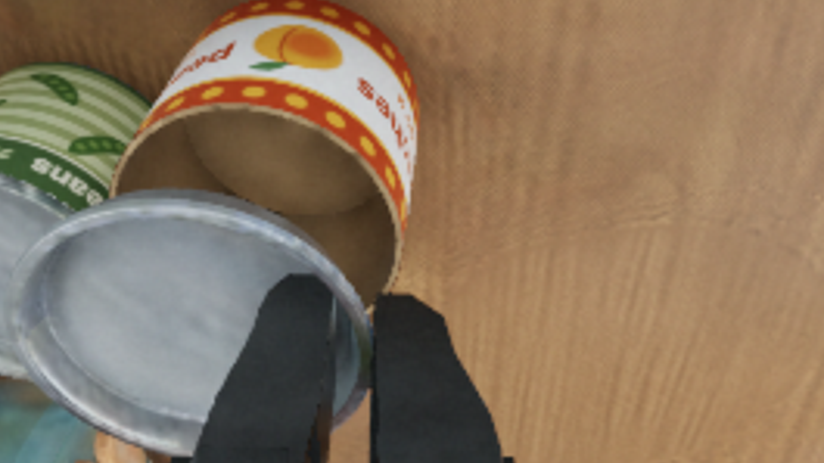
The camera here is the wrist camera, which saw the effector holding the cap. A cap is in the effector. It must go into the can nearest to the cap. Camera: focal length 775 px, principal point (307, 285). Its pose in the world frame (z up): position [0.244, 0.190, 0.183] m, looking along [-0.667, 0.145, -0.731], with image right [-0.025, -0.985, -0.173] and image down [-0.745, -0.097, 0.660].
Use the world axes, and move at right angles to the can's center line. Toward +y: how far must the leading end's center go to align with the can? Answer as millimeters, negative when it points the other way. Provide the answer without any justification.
-3

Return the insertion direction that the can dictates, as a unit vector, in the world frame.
[0.00, 0.00, -1.00]

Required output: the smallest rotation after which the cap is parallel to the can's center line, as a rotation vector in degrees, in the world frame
[-5, 1, 0]

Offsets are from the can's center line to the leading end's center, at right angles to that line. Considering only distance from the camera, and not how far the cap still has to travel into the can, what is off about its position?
It is too close to the camera

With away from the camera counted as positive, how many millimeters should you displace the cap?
2 mm

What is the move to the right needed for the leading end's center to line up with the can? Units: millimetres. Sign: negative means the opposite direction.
4

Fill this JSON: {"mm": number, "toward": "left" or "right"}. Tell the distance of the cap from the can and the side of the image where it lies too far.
{"mm": 4, "toward": "left"}

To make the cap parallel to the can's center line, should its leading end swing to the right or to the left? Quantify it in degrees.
Right, 5°

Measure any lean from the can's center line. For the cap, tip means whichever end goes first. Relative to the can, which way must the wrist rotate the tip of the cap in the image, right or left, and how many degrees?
Right, 5 degrees

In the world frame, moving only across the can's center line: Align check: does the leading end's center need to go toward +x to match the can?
No

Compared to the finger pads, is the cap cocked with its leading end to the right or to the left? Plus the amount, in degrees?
Right, 1°

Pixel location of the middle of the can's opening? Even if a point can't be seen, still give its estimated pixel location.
(253, 236)

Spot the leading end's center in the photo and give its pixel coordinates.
(199, 318)

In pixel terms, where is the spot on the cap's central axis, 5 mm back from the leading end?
(194, 337)

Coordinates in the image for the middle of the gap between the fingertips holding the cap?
(354, 329)

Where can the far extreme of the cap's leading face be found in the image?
(166, 409)

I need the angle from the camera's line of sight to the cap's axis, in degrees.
47°

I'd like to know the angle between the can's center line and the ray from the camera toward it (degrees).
41°

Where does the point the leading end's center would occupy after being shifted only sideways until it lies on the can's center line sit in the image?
(218, 333)

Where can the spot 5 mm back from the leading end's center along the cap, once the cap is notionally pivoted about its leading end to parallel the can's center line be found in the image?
(191, 336)

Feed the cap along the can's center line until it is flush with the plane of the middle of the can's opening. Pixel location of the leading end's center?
(237, 222)
